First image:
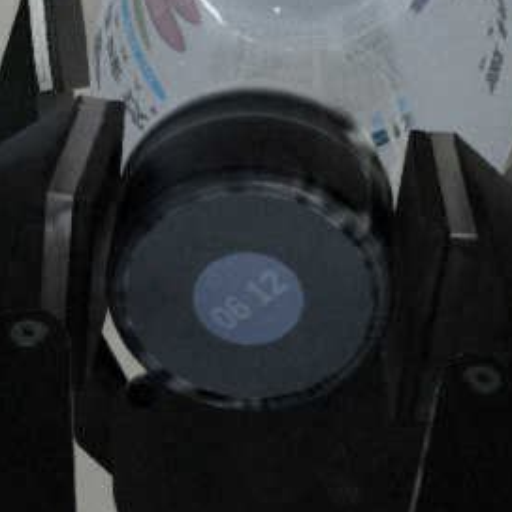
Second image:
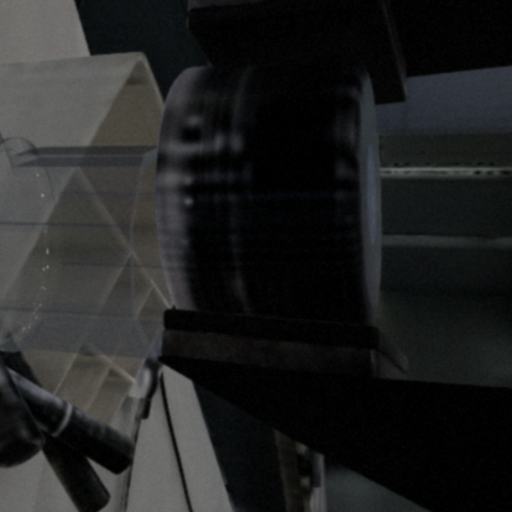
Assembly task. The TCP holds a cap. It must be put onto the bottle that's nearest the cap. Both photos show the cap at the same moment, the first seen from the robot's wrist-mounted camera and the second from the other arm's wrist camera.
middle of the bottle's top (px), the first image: (311, 193)
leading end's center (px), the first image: (255, 202)
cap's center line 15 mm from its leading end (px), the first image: (250, 273)
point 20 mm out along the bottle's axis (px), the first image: (313, 270)
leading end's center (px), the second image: (195, 198)
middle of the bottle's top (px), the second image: (156, 248)
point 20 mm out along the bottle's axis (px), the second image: (328, 254)
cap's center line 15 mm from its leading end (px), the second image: (323, 195)
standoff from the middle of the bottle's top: 4 mm
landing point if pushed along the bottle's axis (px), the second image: (159, 197)
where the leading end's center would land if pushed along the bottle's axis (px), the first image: (256, 187)

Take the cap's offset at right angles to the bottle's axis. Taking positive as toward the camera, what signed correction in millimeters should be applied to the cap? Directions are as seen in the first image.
-1 mm

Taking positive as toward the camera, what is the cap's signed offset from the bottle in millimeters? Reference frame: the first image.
+1 mm

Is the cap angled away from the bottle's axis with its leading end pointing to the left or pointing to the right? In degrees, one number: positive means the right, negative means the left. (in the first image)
1

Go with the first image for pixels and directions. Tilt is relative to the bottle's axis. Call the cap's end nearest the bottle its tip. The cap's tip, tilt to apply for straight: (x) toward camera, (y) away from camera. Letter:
y

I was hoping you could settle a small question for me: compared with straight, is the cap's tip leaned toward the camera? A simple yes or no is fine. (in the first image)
Yes

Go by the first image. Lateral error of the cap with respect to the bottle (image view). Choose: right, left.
Left

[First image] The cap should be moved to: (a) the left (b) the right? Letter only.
b

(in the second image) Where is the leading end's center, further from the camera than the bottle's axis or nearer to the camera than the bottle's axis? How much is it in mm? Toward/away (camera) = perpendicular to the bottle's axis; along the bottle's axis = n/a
further, 2 mm

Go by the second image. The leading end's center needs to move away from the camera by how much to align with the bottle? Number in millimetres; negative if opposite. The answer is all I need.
-2
